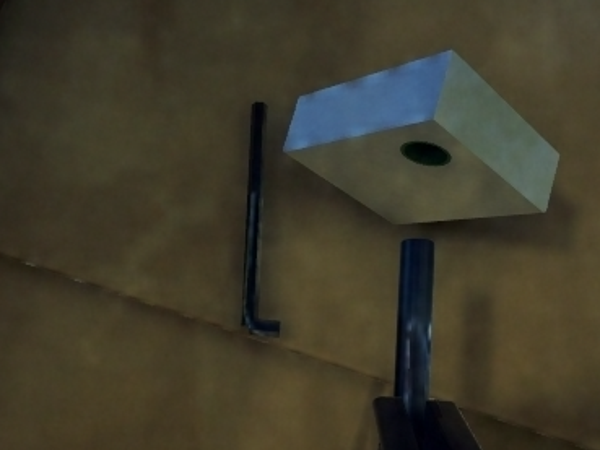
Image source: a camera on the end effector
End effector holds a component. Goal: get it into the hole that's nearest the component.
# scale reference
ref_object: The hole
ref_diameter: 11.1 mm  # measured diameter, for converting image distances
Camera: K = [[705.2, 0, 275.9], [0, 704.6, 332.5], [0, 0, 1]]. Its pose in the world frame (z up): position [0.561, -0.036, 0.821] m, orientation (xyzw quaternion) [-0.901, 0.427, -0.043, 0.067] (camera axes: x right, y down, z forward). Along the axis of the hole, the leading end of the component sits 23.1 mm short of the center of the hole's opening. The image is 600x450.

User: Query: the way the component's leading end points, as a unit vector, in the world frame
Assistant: [0.81, 0.58, 0.06]
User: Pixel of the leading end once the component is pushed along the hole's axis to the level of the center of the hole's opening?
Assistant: (440, 156)
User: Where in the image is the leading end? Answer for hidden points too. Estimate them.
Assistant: (417, 241)
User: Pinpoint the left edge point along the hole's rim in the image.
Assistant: (403, 149)
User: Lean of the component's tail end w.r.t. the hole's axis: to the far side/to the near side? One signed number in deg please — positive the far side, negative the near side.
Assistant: 5.0
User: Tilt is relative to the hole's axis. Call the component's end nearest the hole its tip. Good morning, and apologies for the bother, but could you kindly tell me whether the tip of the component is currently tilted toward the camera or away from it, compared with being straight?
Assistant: Toward
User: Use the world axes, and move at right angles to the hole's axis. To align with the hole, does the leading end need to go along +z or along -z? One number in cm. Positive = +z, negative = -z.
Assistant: -0.1
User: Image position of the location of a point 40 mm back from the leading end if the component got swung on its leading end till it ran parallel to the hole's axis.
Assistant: (375, 398)
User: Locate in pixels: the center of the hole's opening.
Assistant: (425, 154)
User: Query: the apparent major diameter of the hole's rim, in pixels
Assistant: 45 px
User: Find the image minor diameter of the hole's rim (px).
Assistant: 20 px
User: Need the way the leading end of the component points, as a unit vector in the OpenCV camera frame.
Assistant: [0.06, -0.99, 0.10]
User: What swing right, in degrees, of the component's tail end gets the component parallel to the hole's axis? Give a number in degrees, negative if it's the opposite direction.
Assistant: -12.3
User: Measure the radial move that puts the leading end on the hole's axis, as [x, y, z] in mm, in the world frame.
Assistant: [-1.5, 3.5, -0.9]
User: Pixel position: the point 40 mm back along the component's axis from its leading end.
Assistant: (410, 405)
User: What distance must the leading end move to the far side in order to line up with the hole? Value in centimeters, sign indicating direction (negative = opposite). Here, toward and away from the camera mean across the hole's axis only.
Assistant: 0.0
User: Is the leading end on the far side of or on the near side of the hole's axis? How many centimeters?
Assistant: 0.0 cm
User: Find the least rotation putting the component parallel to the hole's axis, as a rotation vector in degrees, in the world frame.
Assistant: [-1, 3, -13]
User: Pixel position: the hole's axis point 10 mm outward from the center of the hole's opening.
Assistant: (415, 190)
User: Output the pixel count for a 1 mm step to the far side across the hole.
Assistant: 1.8
